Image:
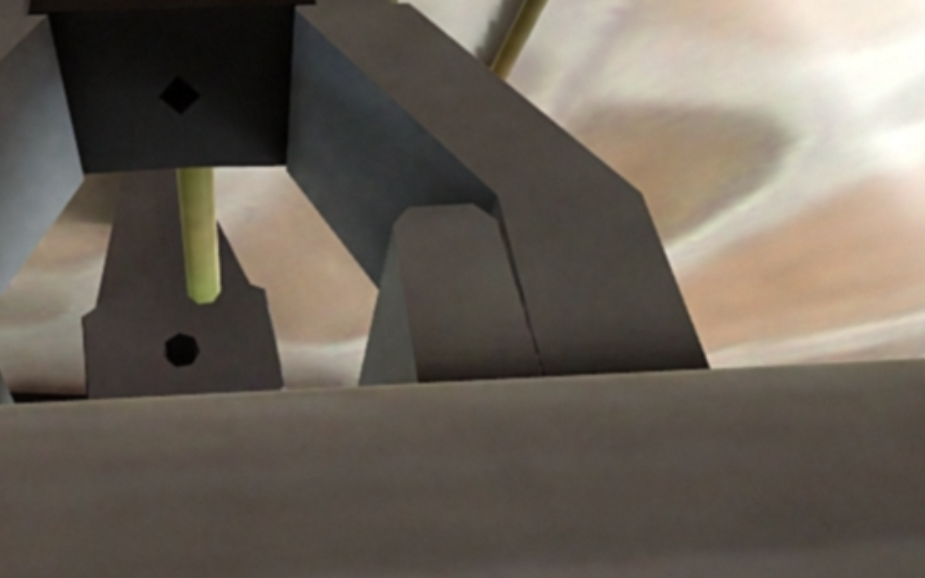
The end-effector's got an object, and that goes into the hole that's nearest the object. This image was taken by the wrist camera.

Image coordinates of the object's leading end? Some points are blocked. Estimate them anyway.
(203, 290)
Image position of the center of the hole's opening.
(181, 350)
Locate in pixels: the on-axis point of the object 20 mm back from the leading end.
(196, 182)
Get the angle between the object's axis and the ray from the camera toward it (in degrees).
34°
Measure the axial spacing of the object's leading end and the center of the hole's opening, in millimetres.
21.0 mm
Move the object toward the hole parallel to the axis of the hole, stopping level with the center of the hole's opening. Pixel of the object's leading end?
(207, 366)
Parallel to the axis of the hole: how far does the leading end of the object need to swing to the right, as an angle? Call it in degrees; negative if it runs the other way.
-1
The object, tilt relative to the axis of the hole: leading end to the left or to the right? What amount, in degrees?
right, 1°
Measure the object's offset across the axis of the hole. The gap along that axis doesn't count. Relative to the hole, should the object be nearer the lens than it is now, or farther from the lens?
Farther
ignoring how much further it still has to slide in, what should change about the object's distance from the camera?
make it farther
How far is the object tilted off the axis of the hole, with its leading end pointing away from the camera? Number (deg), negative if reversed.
-5
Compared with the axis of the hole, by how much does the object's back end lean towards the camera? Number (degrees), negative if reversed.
-5
